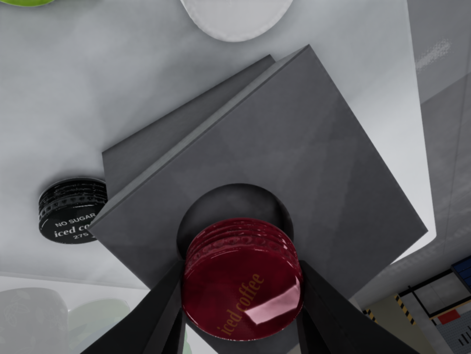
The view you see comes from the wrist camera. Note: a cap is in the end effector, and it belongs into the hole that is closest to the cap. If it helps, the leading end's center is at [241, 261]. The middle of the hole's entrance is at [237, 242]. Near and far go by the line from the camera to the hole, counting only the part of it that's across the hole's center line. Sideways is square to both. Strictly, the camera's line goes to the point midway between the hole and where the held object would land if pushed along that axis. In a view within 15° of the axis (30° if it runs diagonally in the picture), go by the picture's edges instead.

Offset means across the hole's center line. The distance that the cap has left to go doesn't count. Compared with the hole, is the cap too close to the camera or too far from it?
Too far
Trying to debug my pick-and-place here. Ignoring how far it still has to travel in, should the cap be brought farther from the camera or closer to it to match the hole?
Closer
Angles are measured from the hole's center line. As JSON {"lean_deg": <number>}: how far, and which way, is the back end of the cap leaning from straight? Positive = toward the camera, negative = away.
{"lean_deg": -8.5}
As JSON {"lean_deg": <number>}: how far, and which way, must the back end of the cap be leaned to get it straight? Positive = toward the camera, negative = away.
{"lean_deg": 8.5}
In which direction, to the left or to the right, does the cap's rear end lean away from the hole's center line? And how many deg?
left, 15.2°
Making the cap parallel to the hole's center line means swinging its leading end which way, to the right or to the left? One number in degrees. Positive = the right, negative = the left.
-15.2
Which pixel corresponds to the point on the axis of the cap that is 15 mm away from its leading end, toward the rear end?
[242, 294]
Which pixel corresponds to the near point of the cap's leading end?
[217, 219]
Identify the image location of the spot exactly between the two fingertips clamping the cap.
[241, 273]
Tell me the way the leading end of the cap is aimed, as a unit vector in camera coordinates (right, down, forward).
[-0.01, -0.42, 0.91]
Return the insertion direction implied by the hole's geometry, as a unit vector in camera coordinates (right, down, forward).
[-0.19, -0.18, 0.96]
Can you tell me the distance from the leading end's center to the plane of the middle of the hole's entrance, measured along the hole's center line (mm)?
5.2 mm
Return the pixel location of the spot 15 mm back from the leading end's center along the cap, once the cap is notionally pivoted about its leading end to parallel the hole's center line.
[251, 284]
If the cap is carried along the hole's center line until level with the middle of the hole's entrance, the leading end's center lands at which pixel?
[238, 255]
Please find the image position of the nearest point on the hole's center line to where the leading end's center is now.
[240, 247]
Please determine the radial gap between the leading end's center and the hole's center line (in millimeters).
5.2 mm
